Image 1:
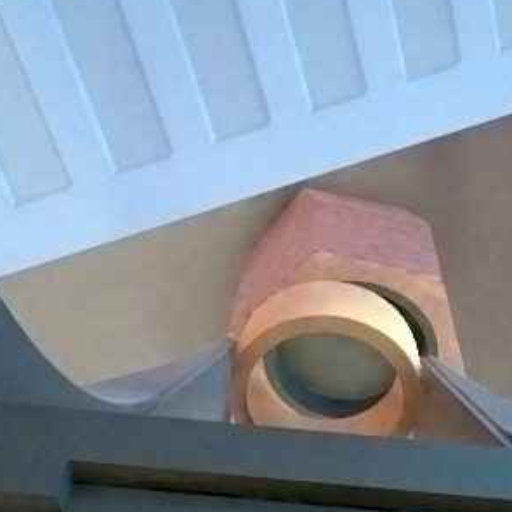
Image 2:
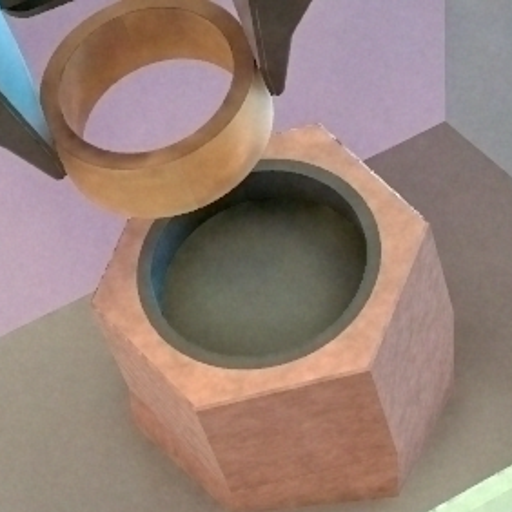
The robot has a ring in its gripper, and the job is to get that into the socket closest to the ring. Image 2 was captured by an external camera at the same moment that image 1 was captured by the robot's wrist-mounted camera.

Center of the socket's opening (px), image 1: [350, 359]
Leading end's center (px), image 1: [327, 361]
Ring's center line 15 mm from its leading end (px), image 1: [324, 398]
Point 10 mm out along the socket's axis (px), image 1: [350, 380]
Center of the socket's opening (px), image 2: [258, 261]
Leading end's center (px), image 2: [167, 129]
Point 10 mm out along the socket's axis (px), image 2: [247, 234]
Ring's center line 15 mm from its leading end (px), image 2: [146, 81]
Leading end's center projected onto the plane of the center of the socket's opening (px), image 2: [198, 207]
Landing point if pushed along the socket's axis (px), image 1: [328, 302]
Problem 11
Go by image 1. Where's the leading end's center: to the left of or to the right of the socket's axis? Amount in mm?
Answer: Left, 5.6 mm
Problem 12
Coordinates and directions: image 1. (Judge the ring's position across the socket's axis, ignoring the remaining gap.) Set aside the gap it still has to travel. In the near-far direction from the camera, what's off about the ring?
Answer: It's too near the camera.
